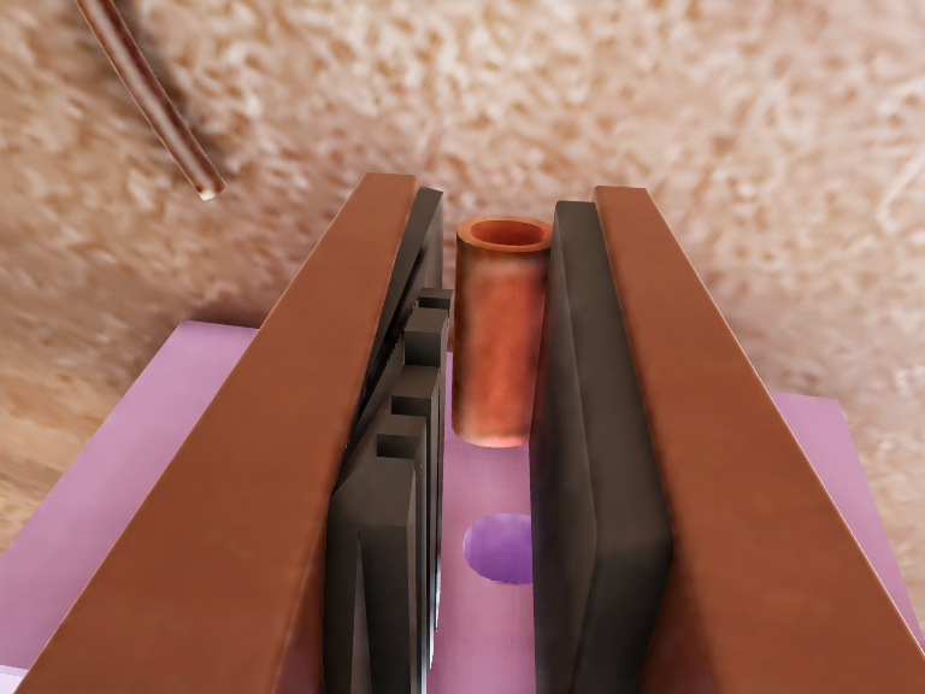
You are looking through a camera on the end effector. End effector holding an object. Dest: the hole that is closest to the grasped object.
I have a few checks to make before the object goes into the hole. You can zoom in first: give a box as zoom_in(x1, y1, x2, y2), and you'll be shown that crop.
zoom_in(220, 134, 780, 694)
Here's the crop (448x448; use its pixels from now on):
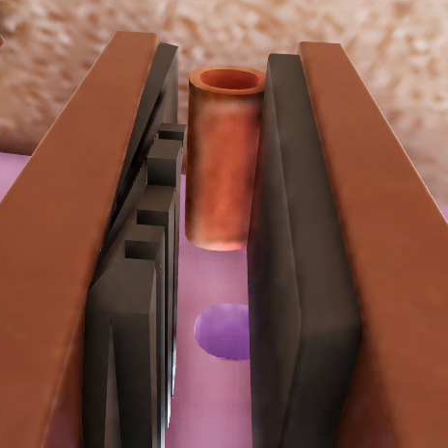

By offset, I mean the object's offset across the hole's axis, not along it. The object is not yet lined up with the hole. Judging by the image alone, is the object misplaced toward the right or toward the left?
Toward the left

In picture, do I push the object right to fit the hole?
Yes

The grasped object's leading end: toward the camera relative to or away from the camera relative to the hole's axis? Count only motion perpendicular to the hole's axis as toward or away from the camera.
away

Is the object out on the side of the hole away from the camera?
Yes

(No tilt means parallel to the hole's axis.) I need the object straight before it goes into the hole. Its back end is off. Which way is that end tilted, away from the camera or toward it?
Away from the camera.

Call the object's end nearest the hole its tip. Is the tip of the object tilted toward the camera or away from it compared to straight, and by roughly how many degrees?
Toward the camera, 5°

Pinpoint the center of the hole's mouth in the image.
(233, 330)

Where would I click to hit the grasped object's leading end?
(218, 232)

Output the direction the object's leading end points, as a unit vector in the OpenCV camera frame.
[-0.03, 0.83, 0.55]

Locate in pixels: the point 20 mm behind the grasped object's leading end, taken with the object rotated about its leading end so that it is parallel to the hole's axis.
(229, 91)

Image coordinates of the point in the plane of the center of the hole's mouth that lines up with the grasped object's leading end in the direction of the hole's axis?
(213, 299)
